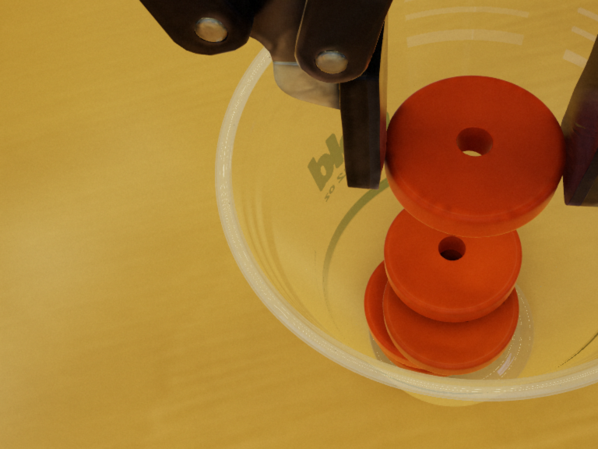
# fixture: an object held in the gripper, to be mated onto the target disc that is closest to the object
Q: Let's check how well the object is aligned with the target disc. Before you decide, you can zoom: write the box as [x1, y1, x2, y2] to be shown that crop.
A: [268, 80, 598, 410]
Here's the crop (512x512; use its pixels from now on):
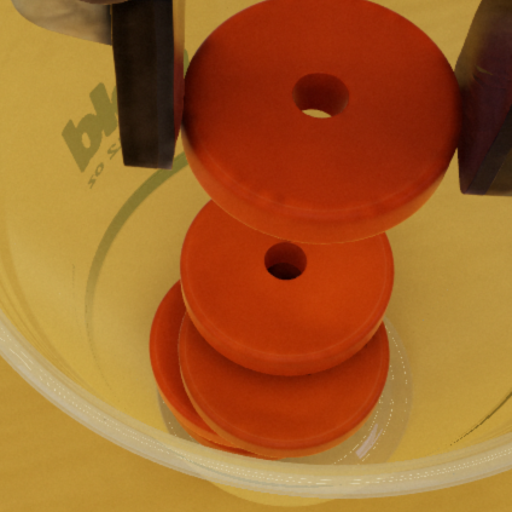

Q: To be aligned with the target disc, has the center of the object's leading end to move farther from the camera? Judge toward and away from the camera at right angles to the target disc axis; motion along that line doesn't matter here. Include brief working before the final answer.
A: Leading end at (312, 131), target disc at (285, 260)
Gap along the axis ≈ 42.0 mm
Pushed straight on, it lands at (297, 254)
Its miss has a component of 7.7 px farther from the camera
Scale that way ≈ 5.06 px/mm
Offset = 7.7 / 5.06 = 1.5 mm
=> no

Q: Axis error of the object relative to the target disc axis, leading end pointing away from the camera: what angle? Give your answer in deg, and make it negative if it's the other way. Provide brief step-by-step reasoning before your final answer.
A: Leading end at (312, 131)
10 mm back along its center line: (321, 91)
If it were straight, that would be at (317, 93)
The difference has a component of 2.4 px farther from the camera
At about 6.19 px/mm, that's 2.4 / 6.19 = 0.4 mm
Its rear end leans asin(0.4 / 10) = 2° that way, so its leading end points closer to the camera
=> -2

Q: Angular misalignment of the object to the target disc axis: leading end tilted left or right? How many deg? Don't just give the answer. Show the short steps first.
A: Leading end at (312, 131)
10 mm back along its center line: (321, 91)
If it were straight, that would be at (317, 93)
The difference has a component of 4.0 px right
At about 7.57 px/mm, that's 4.0 / 7.57 = 0.5 mm
Its rear end leans asin(0.5 / 10) = 3° that way, so its leading end points left
=> left, 3°
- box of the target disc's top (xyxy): [180, 169, 393, 359]
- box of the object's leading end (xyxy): [180, 27, 449, 248]
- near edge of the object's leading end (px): (300, 247)
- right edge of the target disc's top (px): (395, 272)
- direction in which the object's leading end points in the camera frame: [0.10, 0.47, 0.87]
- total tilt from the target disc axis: 4°
